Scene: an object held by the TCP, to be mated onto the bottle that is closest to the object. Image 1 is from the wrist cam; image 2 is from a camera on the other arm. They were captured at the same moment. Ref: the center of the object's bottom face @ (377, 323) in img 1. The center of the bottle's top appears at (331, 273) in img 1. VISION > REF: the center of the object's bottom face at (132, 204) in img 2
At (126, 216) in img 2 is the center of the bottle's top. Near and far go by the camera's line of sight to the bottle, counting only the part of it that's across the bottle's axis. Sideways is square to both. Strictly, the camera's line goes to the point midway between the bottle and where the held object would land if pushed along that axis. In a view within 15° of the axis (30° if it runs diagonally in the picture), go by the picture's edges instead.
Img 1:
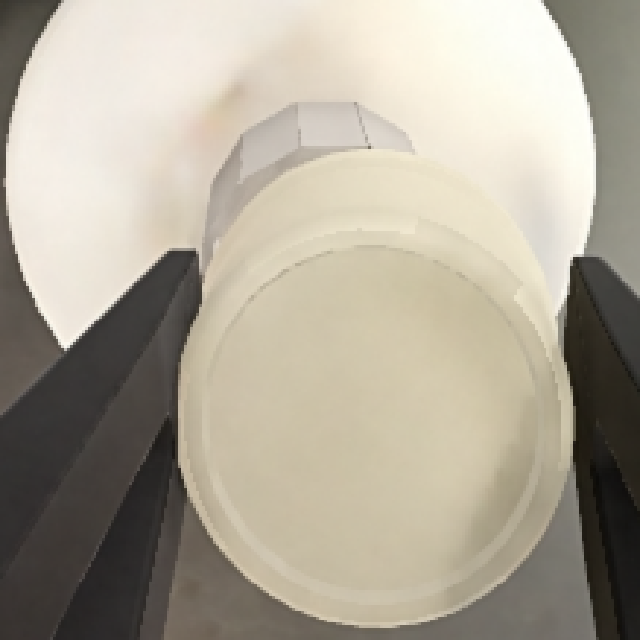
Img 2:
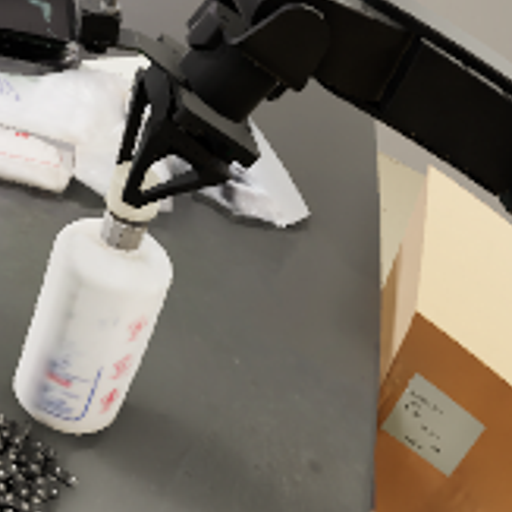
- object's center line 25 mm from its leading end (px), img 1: (371, 421)
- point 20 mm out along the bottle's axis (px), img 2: (134, 193)
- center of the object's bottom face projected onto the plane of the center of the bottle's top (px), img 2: (129, 213)
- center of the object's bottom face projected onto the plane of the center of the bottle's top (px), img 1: (370, 291)
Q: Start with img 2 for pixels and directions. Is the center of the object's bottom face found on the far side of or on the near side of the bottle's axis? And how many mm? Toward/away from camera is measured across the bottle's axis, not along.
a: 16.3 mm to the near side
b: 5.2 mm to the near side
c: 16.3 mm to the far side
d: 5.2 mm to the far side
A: d
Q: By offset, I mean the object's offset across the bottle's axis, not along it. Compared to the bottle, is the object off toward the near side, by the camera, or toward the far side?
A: Toward the far side, 5.2 mm.
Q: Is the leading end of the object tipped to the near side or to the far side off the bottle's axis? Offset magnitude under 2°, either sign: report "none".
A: far side
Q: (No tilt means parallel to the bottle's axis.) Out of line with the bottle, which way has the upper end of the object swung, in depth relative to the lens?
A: Toward the lens
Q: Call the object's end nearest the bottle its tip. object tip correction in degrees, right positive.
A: -5
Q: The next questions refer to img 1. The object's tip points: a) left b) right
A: b
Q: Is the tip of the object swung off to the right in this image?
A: Yes.
